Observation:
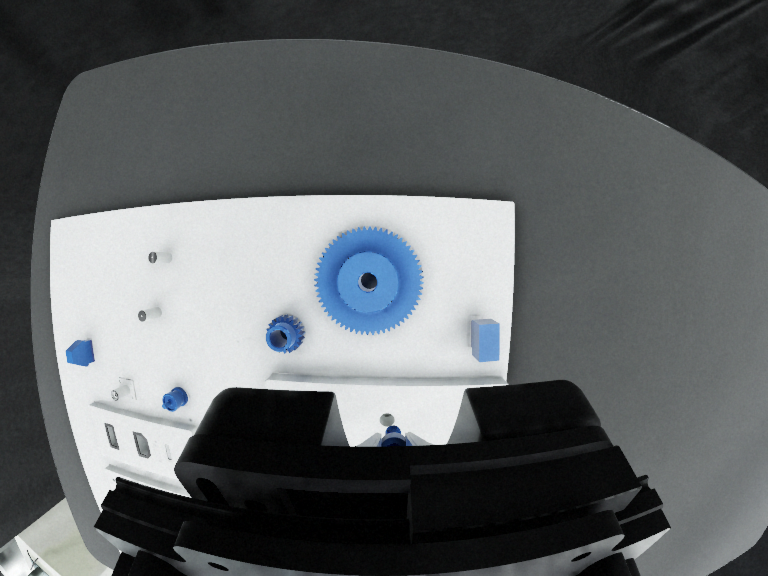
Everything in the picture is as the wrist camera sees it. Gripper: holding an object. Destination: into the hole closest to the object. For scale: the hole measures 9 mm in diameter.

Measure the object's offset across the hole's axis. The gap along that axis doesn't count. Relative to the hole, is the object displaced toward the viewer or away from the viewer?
Toward the viewer
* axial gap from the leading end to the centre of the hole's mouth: 26.6 mm
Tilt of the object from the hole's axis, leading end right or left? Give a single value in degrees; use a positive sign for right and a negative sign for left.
0
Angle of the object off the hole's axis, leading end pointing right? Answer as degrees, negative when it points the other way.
0
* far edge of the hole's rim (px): (387, 426)
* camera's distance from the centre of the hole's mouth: 21.2 cm
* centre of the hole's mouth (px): (387, 420)
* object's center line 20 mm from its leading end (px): (393, 444)
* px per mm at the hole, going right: 1.7
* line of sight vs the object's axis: 17 degrees
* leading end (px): (393, 432)
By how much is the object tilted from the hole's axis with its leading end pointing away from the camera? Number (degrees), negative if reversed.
+11
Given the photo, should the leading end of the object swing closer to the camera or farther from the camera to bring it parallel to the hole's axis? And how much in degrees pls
closer, 11 degrees
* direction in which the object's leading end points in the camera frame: [0.01, 0.12, 0.99]
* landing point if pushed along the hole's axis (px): (392, 411)
